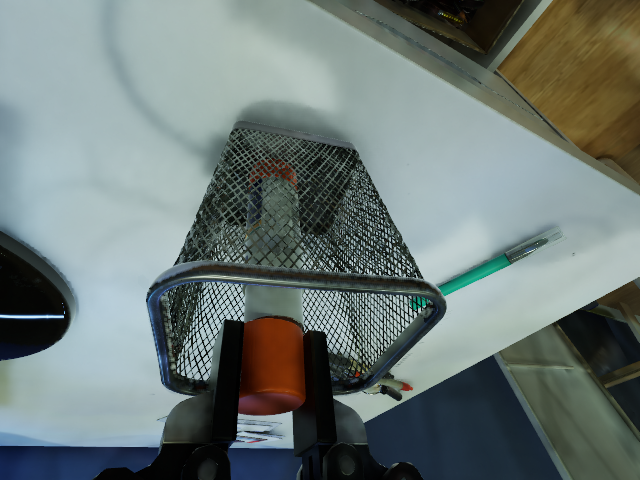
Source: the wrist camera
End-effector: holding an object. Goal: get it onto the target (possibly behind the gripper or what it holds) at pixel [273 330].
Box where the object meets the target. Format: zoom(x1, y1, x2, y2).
zoom(190, 270, 360, 440)
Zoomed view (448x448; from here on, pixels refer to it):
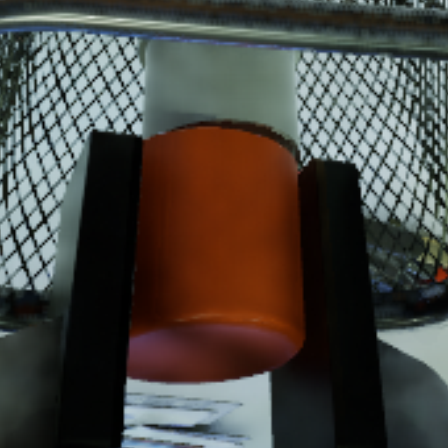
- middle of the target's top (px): [221, 160]
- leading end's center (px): [204, 173]
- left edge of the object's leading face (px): [108, 176]
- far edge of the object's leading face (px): [204, 213]
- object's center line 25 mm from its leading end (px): [200, 353]
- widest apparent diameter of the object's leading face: 189 px
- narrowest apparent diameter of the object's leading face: 87 px
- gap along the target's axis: 3.1 mm
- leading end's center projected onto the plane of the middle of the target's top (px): [204, 154]
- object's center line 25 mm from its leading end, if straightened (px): [202, 353]
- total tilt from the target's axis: 1°
